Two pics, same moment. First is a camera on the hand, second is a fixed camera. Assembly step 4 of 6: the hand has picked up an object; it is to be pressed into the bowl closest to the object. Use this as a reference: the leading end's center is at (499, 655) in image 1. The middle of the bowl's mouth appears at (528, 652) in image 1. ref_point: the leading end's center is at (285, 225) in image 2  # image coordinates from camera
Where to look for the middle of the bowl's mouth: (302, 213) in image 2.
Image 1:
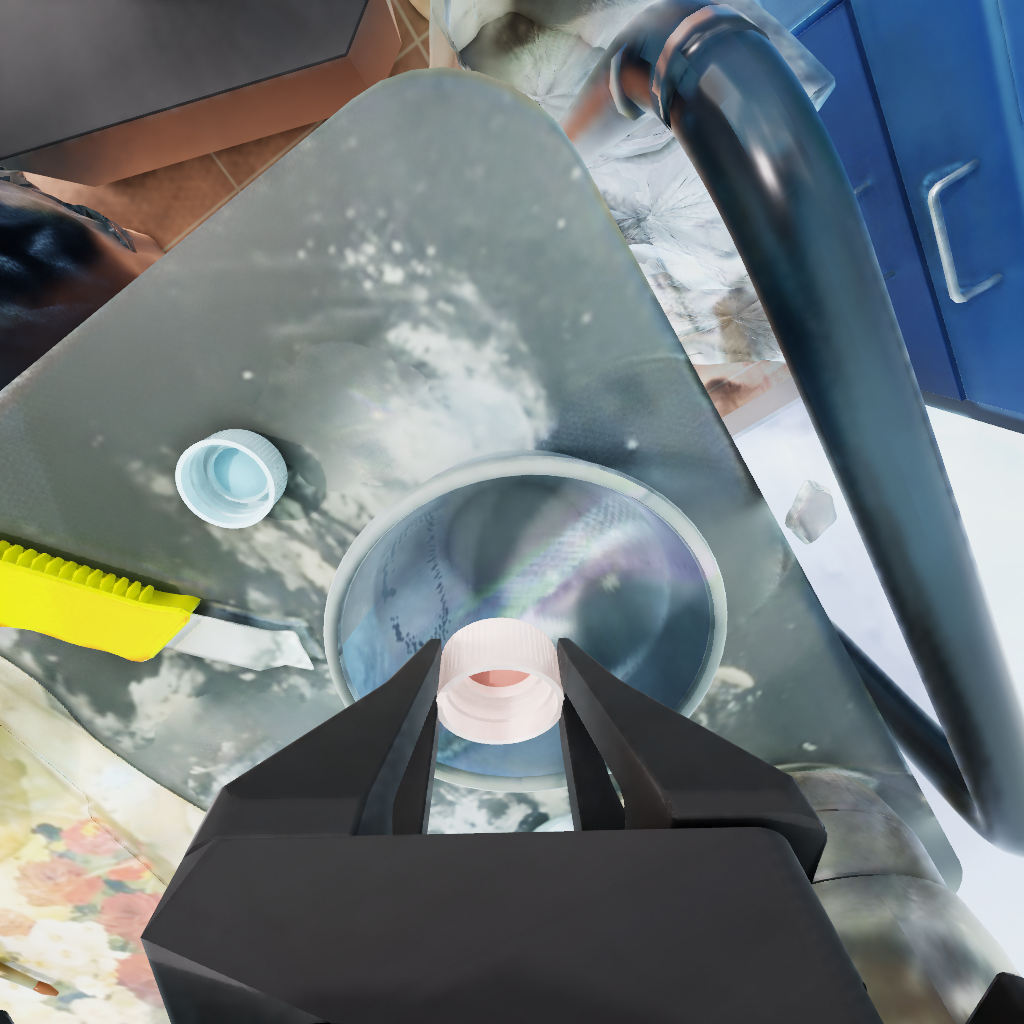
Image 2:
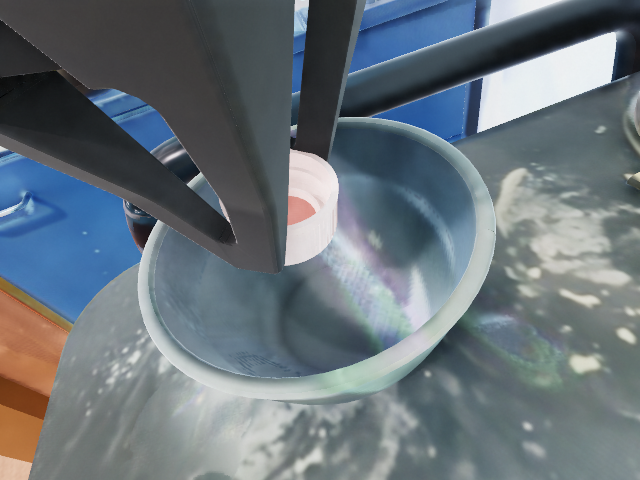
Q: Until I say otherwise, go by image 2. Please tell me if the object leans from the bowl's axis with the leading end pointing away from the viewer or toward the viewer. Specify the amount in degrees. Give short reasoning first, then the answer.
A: If it were straight, the object would be seen about 47° from end-on
It's seen about 41° from end-on
Its tail end leans 47 - 41 = 6° toward the viewer, so its leading end points away from the viewer
Answer: away, 6°

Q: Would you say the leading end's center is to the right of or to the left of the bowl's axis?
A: left

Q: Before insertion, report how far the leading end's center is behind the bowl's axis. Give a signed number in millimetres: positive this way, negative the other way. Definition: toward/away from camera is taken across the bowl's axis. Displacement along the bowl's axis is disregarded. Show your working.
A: Image 2: leading end at (285, 225), bowl at (302, 213)
Image 1: leading end at (499, 655), bowl at (528, 652)
Let g be the gap along the axis, d the offset away from image 2's camera, and s the offset to the right in image 2
s ≈ -6.1 mm
In image 2 it looks -1.8 mm out along the axis: 0.75 g + 0.67 d + 0.02 s = -1.8
In image 1 it looks -0.1 mm out along the axis: 0.62 g - 0.39 d + 0.68 s = -0.1
Solving: g = 2.9 mm, d = -5.8 mm
Answer: -5.8

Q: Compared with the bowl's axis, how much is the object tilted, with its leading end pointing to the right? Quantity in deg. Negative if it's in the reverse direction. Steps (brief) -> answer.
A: Leading end at (285, 225)
10 mm back along its center line: (281, 202)
If it were straight, that would be at (275, 201)
The difference has a component of 5.6 px to the right
At about 3.62 px/mm, that's 5.6 / 3.62 = 1.5 mm
Its tail end leans asin(1.5 / 10) = 9° that way, so its leading end points to the left
Answer: -9

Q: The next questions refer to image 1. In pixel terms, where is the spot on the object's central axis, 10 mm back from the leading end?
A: (499, 686)

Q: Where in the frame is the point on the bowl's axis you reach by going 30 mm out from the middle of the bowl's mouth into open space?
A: (538, 737)

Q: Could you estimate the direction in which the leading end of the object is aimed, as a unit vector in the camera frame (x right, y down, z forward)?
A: [-0.04, -0.57, 0.82]

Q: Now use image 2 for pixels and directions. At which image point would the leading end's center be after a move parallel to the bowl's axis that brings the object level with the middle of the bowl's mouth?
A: (288, 232)

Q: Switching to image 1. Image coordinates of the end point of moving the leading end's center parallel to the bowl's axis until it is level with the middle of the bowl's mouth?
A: (498, 648)

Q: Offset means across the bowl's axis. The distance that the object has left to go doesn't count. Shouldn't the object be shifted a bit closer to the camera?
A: No
